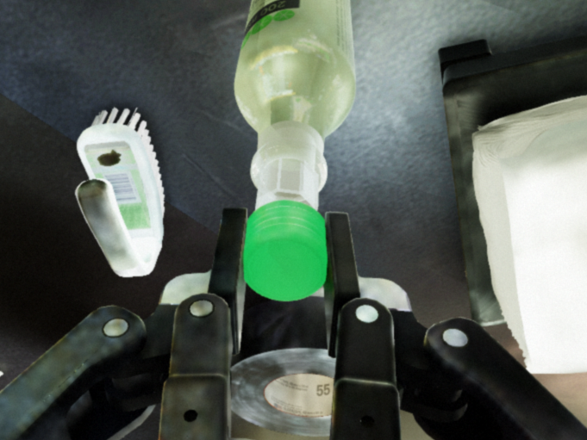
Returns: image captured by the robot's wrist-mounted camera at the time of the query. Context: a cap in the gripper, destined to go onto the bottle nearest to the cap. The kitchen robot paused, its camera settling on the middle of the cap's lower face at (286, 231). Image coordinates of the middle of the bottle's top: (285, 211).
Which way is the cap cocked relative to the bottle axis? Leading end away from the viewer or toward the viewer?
Away
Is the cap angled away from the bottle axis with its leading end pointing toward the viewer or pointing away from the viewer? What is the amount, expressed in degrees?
Away, 11°
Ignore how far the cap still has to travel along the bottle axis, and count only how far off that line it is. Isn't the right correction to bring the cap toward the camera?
Yes
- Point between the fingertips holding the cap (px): (285, 234)
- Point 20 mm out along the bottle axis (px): (282, 263)
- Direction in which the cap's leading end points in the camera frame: [0.05, -0.50, 0.86]
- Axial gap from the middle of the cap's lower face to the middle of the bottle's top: 4.9 mm
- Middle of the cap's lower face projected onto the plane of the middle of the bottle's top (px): (287, 219)
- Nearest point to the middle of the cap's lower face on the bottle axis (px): (284, 223)
